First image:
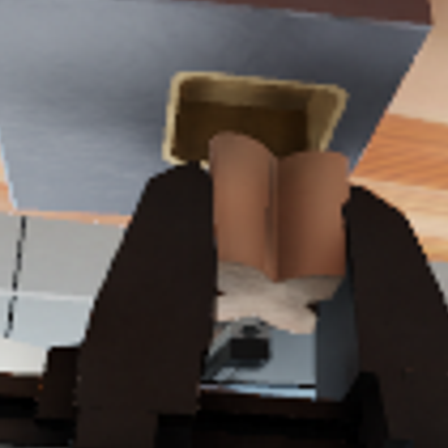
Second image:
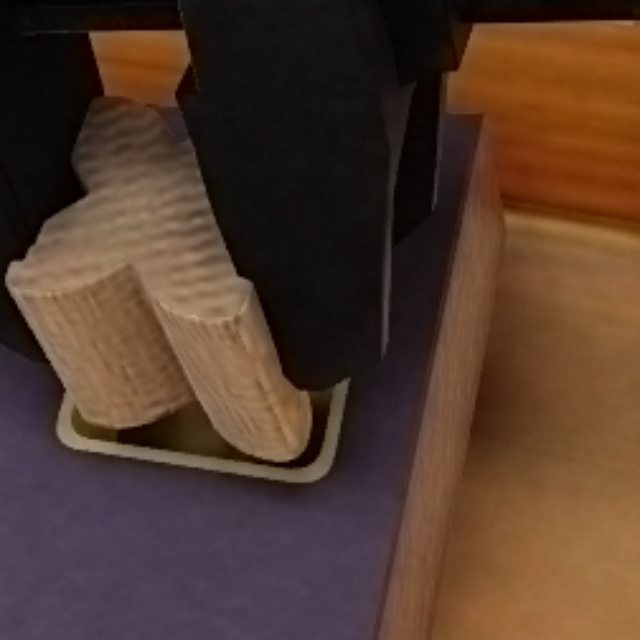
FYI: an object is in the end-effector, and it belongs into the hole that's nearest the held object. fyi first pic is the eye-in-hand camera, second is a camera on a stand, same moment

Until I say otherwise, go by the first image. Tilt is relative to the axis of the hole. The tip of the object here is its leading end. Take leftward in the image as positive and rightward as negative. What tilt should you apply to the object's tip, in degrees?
2°

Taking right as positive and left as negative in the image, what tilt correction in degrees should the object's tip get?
-2°

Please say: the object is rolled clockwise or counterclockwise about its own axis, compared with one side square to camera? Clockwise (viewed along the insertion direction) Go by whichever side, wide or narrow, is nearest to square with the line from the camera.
Clockwise

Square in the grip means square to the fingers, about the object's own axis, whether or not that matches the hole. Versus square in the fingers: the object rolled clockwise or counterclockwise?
Clockwise

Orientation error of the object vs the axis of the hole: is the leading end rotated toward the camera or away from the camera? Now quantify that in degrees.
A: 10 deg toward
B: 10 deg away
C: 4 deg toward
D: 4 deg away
D

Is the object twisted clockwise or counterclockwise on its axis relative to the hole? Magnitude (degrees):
5 deg clockwise

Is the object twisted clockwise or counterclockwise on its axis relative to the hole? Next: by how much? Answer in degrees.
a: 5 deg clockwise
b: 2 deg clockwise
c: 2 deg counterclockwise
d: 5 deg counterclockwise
a

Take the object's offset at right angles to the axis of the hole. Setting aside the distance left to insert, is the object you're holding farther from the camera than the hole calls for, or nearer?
Farther

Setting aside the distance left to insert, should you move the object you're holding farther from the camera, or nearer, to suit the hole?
Nearer
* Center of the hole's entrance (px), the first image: [251, 128]
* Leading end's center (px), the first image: [267, 180]
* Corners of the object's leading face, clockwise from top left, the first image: [214, 129], [355, 152], [311, 223], [189, 205]
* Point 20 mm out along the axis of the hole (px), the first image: [253, 225]
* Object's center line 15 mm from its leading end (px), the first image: [266, 251]
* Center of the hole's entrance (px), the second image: [215, 341]
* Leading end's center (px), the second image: [221, 343]
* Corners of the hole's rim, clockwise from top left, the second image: [125, 224], [368, 238], [316, 471], [63, 442]
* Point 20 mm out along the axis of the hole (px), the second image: [171, 243]
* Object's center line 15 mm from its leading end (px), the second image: [182, 259]
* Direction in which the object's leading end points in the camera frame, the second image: [0.41, 0.56, 0.72]
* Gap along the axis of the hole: 8 mm
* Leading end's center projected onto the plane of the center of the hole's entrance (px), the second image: [238, 381]
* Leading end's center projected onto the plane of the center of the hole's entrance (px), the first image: [266, 143]
